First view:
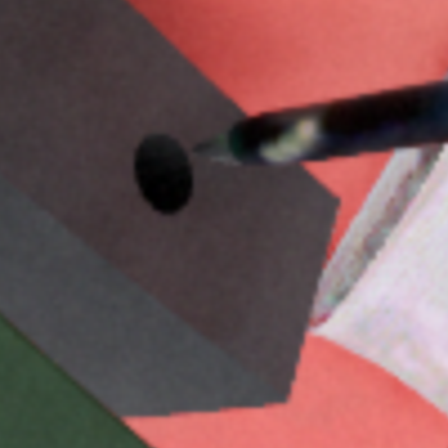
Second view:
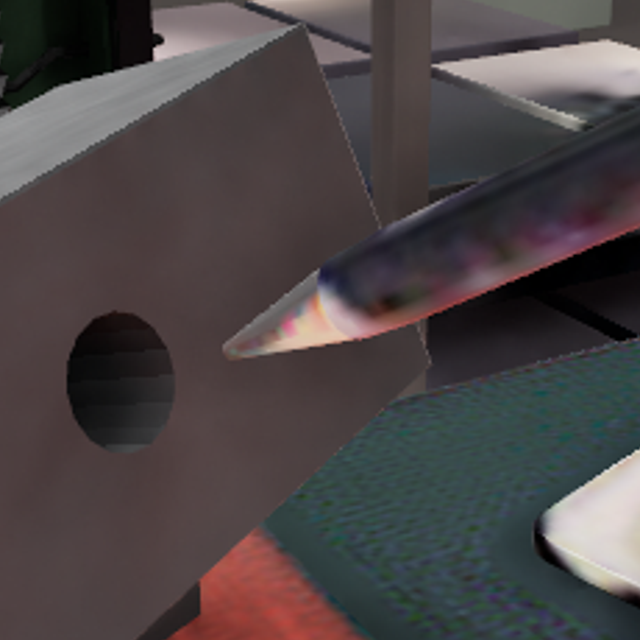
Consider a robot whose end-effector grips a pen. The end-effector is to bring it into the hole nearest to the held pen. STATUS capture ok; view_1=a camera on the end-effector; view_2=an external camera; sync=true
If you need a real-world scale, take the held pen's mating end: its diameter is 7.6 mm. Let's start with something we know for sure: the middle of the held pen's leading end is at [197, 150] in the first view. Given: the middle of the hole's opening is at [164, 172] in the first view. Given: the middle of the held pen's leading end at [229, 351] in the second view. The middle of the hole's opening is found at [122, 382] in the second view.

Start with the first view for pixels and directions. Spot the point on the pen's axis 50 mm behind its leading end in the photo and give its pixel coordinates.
[409, 117]

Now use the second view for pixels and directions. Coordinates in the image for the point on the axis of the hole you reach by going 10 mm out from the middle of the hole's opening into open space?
[198, 377]

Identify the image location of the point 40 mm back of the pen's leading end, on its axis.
[609, 180]

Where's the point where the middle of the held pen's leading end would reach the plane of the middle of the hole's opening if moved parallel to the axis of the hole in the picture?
[146, 358]

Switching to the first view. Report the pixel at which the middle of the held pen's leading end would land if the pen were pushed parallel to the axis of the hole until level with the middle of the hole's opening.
[147, 161]

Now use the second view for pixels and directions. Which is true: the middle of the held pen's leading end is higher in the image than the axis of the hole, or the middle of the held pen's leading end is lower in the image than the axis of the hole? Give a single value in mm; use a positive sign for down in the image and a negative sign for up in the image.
-2

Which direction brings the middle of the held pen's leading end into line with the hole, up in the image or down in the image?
Down

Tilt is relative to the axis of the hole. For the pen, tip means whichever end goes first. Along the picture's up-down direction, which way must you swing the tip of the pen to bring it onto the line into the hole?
Upward

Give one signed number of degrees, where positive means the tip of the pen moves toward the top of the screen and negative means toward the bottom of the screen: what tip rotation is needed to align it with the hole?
15

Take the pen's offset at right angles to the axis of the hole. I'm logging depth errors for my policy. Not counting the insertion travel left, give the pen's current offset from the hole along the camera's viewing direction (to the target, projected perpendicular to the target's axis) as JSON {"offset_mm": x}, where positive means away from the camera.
{"offset_mm": 3}

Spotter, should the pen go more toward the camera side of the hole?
Yes

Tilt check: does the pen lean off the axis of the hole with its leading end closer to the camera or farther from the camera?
Closer

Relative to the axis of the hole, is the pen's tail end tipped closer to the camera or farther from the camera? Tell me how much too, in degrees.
Farther, 3°
